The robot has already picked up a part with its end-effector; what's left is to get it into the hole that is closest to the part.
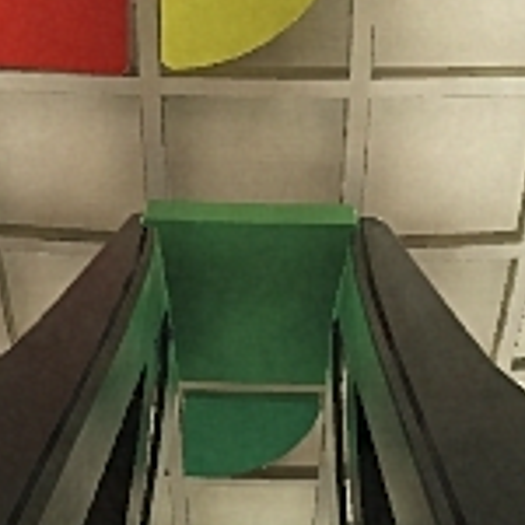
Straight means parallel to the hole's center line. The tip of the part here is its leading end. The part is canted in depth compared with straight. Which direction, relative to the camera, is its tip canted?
Away from the camera
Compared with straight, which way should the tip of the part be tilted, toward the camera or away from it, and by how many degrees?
Toward the camera, 4°
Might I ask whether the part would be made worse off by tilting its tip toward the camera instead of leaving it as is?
No
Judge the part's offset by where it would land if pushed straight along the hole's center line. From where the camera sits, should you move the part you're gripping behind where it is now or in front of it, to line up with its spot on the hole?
In front
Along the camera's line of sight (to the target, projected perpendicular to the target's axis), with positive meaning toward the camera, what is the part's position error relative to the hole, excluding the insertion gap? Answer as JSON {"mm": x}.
{"mm": -2.4}
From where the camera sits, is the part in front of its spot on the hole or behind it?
behind
